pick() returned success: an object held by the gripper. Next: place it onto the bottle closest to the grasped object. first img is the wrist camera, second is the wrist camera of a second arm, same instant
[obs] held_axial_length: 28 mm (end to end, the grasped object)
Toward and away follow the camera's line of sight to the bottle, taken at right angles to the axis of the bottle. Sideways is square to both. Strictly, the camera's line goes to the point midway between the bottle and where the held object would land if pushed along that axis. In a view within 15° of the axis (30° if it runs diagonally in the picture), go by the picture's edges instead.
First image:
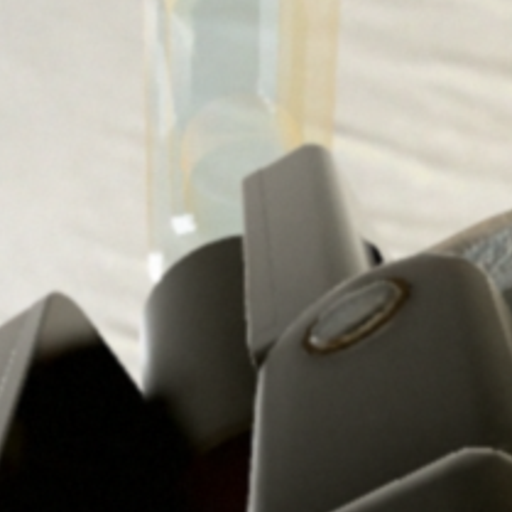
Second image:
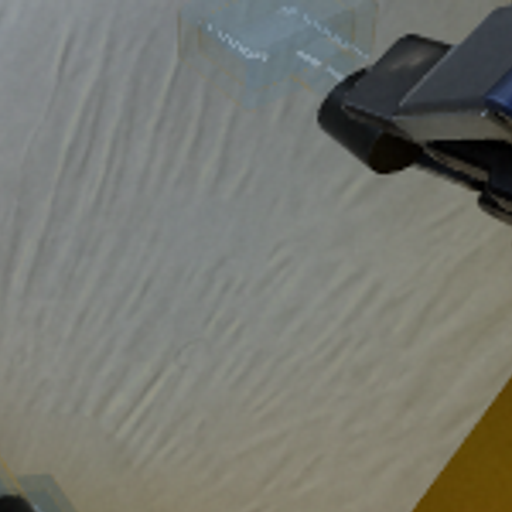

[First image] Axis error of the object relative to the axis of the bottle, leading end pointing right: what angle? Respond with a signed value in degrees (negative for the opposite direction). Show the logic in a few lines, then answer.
Leading end at (251, 334)
10 mm back along its center line: (263, 397)
If it were straight, that would be at (259, 398)
The difference has a component of 4.3 px right
At about 12.46 px/mm, that's 4.3 / 12.46 = 0.3 mm
Its rear end leans asin(0.3 / 10) = 2° that way, so its leading end points left
=> -2
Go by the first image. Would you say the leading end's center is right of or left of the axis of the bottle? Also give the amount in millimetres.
left, 1.5 mm
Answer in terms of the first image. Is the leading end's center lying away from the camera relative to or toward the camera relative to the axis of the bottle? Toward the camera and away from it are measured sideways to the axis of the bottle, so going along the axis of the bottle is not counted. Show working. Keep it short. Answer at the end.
The first image: leading end at (251, 334), bottle at (248, 198)
The second image: leading end at (354, 100), bottle at (333, 73)
Let g be the gap along the axis, d the offset away from the first image's camera, and s the offset to the right in the first image
s ≈ -1.5 mm
In the first image it looks 11.5 mm out along the axis: 0.43 g + 0.9 d + 0.01 s = 11.5
In the second image it looks 10.2 mm out along the axis: 0.64 g - 0.39 d + 0.66 s = 10.2
Solving: g = 19.6 mm, d = 3.4 mm
=> away
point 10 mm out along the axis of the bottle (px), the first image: (255, 246)
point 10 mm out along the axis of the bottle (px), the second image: (350, 85)
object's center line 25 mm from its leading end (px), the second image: (402, 137)
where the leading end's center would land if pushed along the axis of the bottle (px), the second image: (319, 76)
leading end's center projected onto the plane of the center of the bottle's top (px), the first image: (238, 232)
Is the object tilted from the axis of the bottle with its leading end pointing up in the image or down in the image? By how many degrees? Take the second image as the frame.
up, 1°
